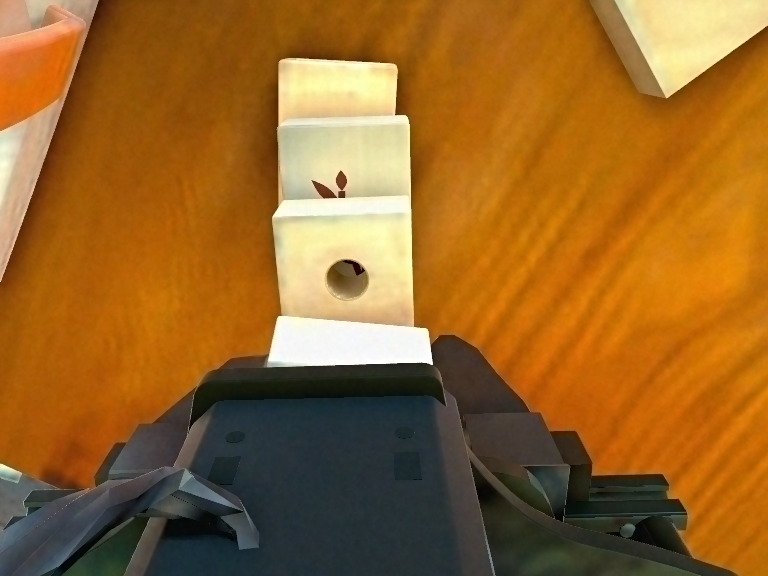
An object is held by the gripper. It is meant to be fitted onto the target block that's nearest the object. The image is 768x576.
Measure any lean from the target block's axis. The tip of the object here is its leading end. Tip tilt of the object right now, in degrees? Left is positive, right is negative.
+3°
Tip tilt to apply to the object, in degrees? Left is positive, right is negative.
-3°
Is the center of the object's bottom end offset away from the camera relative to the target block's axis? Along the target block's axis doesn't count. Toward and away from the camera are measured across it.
yes
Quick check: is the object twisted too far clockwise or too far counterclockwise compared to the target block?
clockwise
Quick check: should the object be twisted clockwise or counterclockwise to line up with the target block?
counterclockwise
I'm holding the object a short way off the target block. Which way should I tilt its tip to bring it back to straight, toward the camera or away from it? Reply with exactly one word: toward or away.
away
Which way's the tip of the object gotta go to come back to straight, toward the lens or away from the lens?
Away
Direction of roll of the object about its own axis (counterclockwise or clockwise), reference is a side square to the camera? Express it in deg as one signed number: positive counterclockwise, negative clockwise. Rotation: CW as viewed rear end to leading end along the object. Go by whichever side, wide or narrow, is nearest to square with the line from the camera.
-3
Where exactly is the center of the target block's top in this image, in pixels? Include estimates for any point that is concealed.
(344,276)
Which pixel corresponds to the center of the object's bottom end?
(347,379)
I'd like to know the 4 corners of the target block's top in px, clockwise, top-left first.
(270,215), (411,210), (414,333), (283,338)
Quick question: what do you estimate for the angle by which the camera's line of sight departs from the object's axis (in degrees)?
38 degrees
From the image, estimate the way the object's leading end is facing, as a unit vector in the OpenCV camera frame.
[-0.02, -0.50, 0.86]
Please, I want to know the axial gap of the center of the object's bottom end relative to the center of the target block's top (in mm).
14.7 mm
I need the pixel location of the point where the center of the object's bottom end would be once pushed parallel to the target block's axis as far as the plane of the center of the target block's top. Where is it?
(351,349)
